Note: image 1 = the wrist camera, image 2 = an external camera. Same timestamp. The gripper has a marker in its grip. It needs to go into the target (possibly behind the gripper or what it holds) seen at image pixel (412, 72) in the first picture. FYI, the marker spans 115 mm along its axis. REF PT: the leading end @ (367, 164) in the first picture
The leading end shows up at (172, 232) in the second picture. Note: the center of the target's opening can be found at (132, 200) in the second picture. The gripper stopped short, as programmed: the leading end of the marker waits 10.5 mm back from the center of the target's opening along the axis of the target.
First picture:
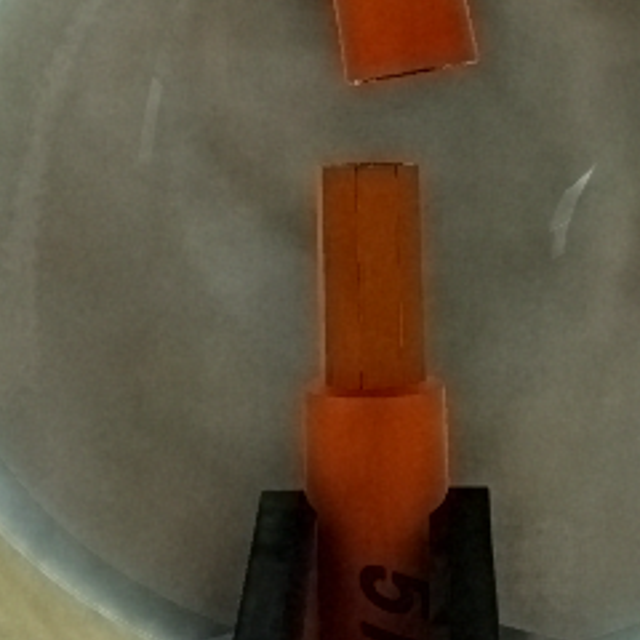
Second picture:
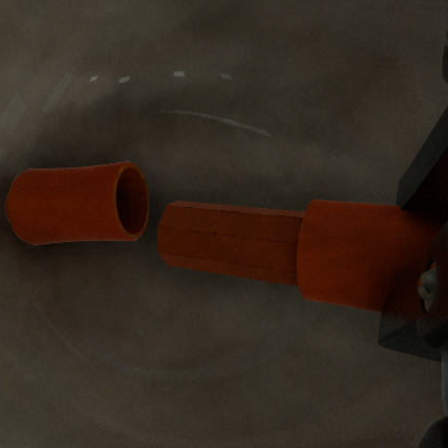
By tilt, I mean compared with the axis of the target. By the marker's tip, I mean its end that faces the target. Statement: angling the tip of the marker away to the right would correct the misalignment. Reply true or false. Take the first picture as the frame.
false
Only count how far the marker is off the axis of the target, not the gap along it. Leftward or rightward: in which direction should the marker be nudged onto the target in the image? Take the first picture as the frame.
Rightward
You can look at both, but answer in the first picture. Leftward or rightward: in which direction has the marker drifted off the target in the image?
Leftward
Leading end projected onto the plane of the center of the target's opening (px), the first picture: (353, 82)
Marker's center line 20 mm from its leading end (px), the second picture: (271, 244)
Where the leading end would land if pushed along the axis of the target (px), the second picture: (126, 233)
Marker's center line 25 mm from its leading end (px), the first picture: (372, 367)
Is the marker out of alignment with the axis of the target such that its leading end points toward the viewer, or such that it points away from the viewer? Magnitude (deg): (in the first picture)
0.2 deg toward
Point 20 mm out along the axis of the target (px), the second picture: (221, 195)
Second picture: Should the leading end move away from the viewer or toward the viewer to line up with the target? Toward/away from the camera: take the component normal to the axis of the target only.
Away
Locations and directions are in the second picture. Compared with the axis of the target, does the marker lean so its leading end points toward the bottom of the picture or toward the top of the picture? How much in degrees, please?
7.6 deg up
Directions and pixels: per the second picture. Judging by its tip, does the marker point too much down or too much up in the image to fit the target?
up
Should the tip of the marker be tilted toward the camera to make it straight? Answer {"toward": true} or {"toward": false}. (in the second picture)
{"toward": true}
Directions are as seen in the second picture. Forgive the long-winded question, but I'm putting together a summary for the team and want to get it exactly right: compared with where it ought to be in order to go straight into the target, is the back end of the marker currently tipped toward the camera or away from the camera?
Toward
